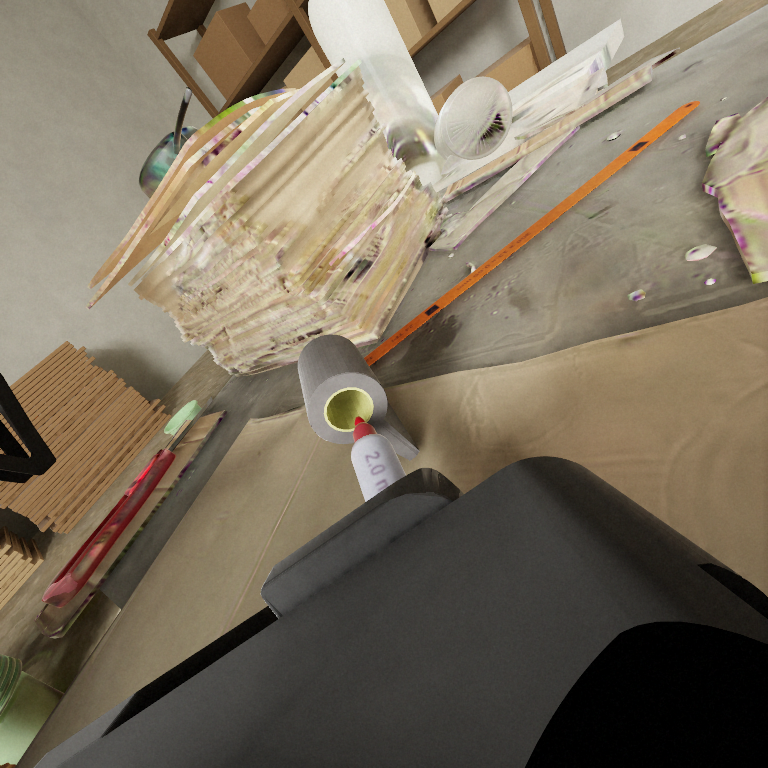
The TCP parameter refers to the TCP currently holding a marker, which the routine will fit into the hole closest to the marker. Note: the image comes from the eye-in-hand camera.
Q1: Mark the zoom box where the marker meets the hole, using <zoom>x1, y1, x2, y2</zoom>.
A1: <zoom>310, 370, 460, 520</zoom>
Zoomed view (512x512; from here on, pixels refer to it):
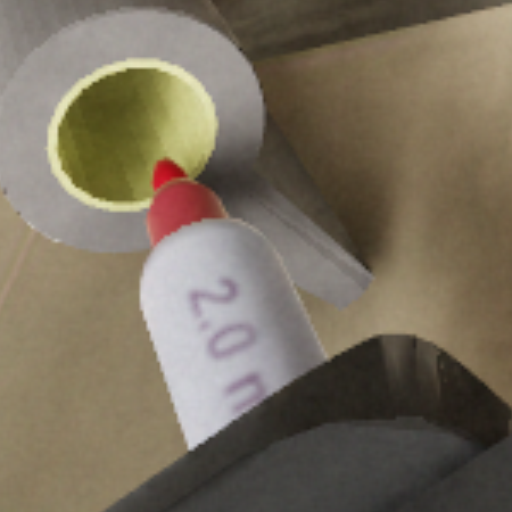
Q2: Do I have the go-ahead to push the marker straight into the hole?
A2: No. Swing the marker's rear end 12° to the near side, pivoting on its leading end. Move the marker 2.0 mm left and 4.9 mm to the near side. Then push it straight in.
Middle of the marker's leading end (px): (162, 163)
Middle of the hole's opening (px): (133, 137)
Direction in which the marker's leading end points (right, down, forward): [-0.32, -0.59, 0.74]
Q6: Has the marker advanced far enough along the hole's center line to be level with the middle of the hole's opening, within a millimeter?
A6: Yes
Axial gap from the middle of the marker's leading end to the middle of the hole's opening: 0.3 mm
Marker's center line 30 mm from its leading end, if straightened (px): (228, 311)
